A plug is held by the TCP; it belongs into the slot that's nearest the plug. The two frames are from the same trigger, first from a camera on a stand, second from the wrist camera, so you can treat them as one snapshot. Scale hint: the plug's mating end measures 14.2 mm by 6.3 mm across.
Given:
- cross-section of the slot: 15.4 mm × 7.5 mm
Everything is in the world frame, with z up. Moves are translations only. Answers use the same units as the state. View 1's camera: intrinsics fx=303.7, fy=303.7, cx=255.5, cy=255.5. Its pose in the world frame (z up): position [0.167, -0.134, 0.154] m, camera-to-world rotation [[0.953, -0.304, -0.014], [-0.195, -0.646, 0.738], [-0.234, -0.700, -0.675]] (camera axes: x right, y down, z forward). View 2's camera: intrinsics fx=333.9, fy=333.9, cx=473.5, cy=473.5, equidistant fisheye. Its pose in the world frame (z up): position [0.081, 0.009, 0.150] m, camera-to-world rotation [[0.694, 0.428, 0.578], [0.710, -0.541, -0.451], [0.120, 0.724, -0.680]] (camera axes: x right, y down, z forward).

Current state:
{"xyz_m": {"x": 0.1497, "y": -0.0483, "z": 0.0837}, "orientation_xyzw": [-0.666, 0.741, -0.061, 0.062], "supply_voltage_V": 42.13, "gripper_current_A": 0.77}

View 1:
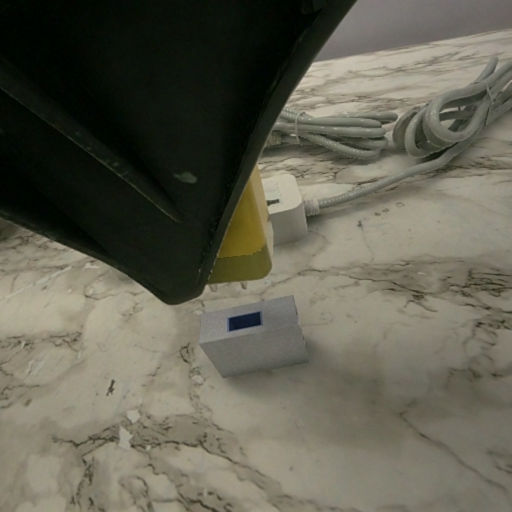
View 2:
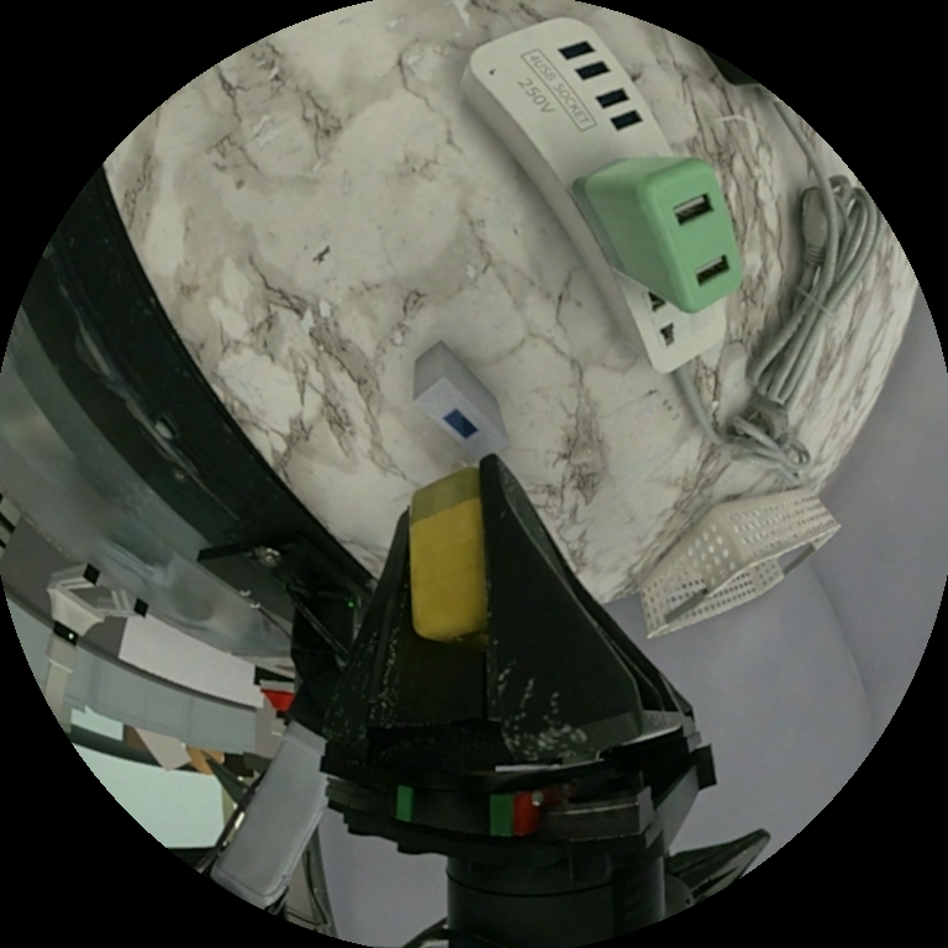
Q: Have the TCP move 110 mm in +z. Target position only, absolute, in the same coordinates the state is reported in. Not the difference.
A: {"x": 0.1497, "y": -0.0483, "z": 0.1937}
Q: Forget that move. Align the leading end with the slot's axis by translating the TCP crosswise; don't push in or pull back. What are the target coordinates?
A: {"x": 0.1487, "y": -0.0466, "z": 0.0837}
